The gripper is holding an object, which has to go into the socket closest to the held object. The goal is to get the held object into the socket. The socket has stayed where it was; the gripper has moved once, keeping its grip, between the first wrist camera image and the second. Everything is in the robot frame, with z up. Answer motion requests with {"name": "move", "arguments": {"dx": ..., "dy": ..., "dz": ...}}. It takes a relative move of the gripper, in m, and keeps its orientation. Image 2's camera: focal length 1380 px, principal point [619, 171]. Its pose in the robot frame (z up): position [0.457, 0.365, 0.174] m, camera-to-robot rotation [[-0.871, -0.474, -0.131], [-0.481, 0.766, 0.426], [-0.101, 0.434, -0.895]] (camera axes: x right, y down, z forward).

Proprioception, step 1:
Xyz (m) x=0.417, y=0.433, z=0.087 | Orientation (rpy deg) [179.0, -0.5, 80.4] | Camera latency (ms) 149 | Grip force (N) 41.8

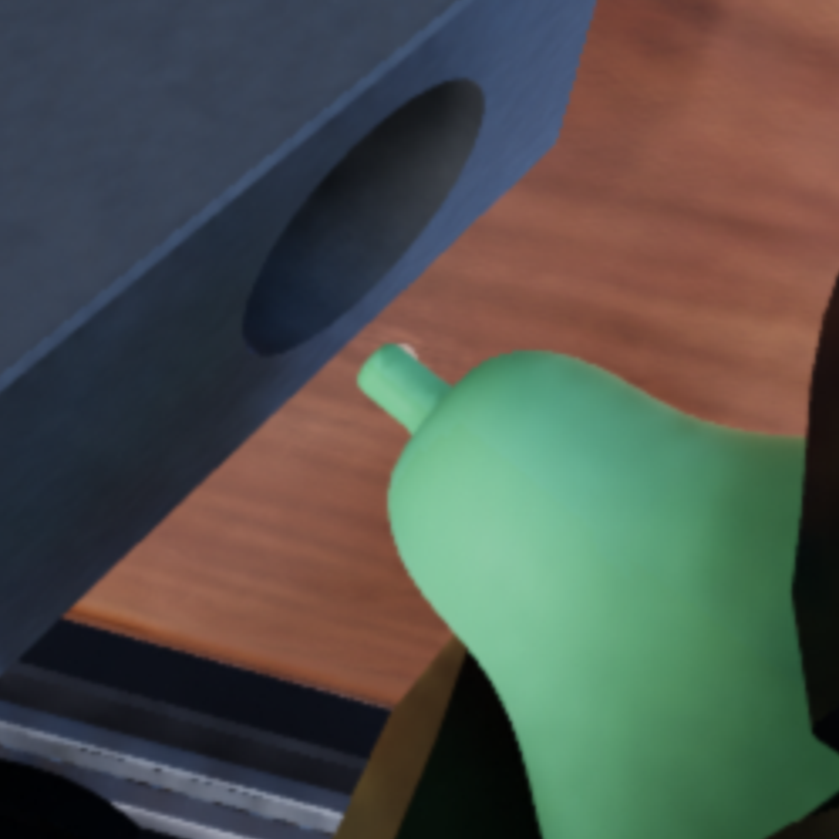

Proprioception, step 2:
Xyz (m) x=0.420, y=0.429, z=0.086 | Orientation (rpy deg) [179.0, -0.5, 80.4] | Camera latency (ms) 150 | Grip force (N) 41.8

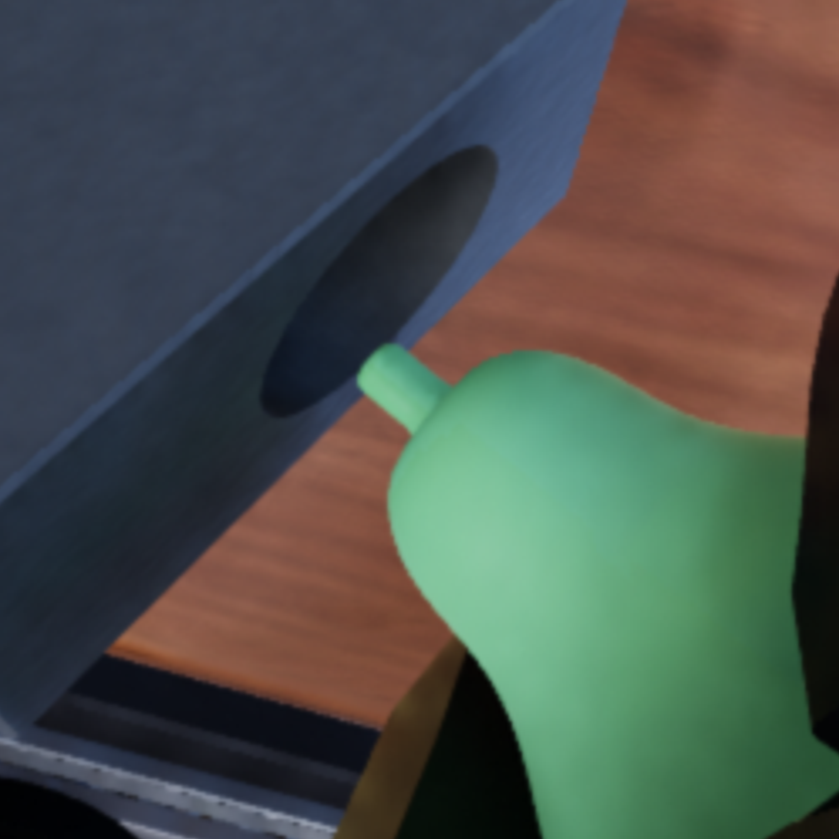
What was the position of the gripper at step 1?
x=0.417, y=0.433, z=0.087

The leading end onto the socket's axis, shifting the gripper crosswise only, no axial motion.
{"name": "move", "arguments": {"dx": -0.002, "dy": -0.002, "dz": -0.005}}

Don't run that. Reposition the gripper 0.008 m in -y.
{"name": "move", "arguments": {"dx": 0.000, "dy": -0.008, "dz": 0.000}}
